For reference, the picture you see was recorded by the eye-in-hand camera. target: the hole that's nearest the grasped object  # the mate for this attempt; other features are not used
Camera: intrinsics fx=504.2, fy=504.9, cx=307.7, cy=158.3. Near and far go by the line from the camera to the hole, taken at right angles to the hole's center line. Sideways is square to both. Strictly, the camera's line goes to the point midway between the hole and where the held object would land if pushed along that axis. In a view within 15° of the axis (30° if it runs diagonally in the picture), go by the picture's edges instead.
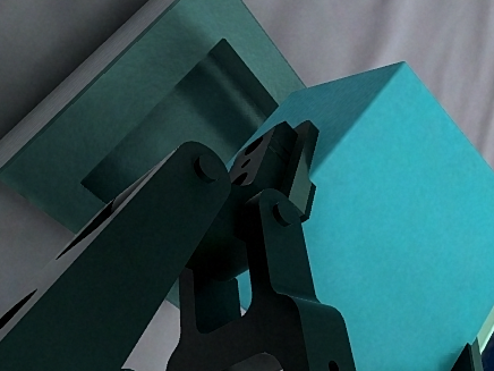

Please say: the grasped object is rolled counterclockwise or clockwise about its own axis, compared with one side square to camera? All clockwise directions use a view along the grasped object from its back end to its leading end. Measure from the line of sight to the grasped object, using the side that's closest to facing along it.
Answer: Clockwise
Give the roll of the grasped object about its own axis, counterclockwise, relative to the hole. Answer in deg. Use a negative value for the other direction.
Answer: -1
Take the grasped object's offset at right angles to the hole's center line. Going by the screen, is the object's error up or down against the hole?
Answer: The error is down on the screen.
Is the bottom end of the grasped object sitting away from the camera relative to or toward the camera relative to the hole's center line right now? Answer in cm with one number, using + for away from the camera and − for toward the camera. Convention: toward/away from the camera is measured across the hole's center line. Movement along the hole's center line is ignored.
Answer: 2.5
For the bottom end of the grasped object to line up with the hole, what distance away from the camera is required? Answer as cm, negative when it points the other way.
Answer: -2.5
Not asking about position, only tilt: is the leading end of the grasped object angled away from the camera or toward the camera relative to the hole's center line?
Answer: Away
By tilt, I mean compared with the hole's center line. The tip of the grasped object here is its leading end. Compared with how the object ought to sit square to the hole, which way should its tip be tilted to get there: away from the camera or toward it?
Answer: Toward it
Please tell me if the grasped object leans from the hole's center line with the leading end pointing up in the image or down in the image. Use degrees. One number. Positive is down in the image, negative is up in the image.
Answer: 5
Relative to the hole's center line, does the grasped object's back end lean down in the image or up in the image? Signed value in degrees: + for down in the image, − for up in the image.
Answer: -5
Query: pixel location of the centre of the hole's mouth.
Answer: (219, 169)
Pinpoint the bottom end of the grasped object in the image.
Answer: (295, 223)
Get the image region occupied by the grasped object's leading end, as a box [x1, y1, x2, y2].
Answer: [158, 89, 402, 355]
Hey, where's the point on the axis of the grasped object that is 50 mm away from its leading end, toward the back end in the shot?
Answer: (368, 242)
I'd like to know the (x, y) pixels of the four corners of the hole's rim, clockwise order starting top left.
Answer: (222, 35), (322, 159), (216, 293), (78, 183)
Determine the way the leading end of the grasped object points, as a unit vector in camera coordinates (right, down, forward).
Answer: [-0.45, 0.00, 0.89]
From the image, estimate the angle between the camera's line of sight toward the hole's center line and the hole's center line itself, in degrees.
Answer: 29 deg
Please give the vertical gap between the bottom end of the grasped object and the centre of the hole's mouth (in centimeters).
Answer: 2.5 cm
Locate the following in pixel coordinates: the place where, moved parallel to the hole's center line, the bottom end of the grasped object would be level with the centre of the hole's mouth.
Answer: (260, 207)
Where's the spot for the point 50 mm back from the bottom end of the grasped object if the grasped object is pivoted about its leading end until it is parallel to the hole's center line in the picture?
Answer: (391, 267)
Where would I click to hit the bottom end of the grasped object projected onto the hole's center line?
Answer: (251, 183)
